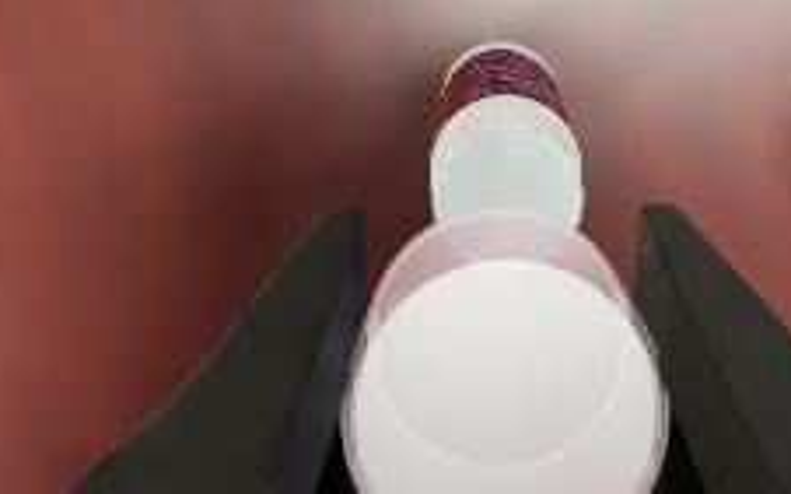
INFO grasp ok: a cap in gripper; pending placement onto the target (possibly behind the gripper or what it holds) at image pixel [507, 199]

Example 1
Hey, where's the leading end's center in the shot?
(499, 339)
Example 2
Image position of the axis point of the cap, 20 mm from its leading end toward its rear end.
(505, 400)
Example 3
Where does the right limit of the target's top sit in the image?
(583, 198)
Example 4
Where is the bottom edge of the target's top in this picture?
(507, 274)
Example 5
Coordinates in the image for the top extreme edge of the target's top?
(507, 124)
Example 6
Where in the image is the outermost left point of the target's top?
(432, 199)
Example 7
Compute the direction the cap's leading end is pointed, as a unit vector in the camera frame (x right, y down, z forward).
[-0.05, 0.06, 1.00]
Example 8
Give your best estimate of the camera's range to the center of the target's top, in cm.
20.5 cm
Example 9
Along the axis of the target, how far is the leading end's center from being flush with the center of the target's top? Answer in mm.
Unclear from nearly end-on: about 65 to 86 mm. A side view would help.
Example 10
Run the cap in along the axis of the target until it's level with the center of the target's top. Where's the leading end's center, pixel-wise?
(493, 168)
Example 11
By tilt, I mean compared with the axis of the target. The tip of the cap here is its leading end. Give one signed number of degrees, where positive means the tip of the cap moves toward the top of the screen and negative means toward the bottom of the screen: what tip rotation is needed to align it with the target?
6.1
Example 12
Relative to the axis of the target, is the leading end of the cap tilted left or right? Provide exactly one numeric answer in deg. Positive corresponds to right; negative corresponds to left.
-0.5
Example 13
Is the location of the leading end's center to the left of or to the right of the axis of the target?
Left
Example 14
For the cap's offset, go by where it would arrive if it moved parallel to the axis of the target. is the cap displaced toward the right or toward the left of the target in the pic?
toward the left
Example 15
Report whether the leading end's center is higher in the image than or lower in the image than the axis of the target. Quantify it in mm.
Higher, 5 mm
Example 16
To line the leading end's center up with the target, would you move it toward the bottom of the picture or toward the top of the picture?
Down
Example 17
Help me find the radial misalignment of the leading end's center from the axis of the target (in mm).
5 mm
